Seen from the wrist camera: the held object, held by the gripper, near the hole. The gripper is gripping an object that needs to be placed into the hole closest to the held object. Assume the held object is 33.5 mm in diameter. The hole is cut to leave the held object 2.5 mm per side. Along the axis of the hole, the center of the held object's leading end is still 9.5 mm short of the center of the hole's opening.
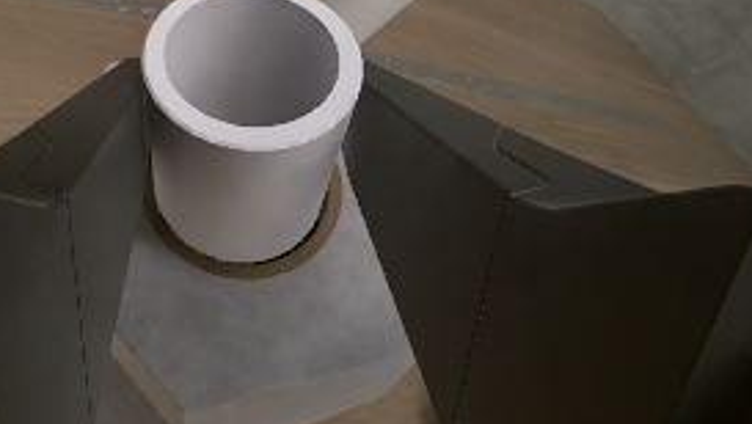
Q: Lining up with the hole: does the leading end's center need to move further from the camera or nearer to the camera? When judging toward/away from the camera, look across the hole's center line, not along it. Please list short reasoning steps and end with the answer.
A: Leading end at [237, 180], hole at [239, 177]
Gap along the axis ≈ 9.5 mm
Pushed straight in, it lands at [235, 201]
Its miss has a component of 24.2 px nearer to the camera
Scale that way ≈ 4.23 px/mm
Offset = 24.2 / 4.23 = 5.7 mm
Answer: further
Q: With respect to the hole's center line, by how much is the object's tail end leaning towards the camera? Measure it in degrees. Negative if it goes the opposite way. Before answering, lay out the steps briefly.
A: If it were straight, the object would be seen about 28° from end-on
It's seen about 28° from end-on
Its tail end leans 28 - 28 = 0°
Answer: 0
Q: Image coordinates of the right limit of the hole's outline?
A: [329, 186]
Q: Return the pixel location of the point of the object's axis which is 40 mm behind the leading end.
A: [250, 55]
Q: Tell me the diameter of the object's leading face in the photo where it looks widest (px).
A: 168 px
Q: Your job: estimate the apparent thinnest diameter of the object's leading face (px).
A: 150 px
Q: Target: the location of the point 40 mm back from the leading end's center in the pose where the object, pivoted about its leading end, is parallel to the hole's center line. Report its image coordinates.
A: [244, 56]
